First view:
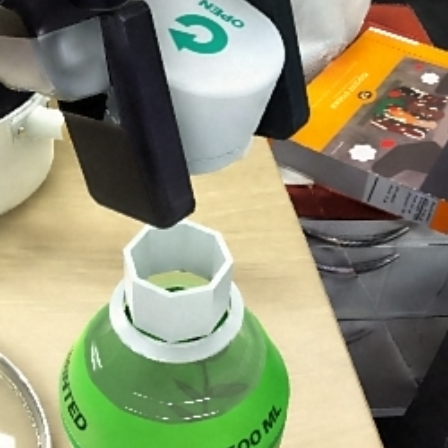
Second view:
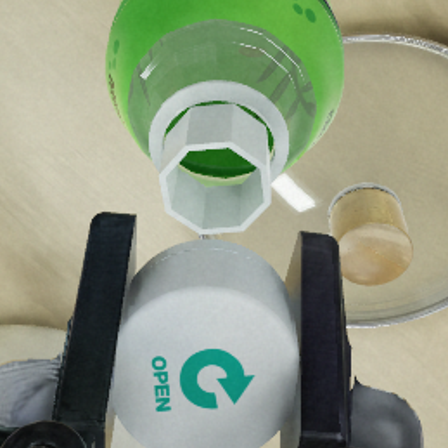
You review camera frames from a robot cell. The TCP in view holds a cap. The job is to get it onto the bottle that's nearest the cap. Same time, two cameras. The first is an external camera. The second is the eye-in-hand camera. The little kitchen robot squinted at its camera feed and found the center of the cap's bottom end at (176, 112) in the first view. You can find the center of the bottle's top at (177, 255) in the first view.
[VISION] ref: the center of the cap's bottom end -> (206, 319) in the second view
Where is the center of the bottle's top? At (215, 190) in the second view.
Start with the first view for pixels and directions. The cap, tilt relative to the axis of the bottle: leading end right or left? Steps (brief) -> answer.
Leading end at (176, 112)
20 mm back along its center line: (202, 33)
If it were straight, that would be at (177, 16)
The difference has a component of 25.2 px right
At about 5.86 px/mm, that's 25.2 / 5.86 = 4.3 mm
Its back end leans asin(4.3 / 20) = 12° that way, so its leading end points left
Answer: left
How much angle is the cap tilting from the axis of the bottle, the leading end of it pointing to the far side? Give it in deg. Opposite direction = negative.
12
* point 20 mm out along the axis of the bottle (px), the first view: (179, 189)
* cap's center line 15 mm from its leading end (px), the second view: (205, 361)
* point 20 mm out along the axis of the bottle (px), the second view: (210, 248)
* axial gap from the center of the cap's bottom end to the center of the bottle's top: 39.1 mm
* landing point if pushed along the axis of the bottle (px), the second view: (217, 193)
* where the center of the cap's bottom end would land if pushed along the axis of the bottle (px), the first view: (173, 255)
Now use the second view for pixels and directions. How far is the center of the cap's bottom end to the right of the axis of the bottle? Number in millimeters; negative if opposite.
0.5
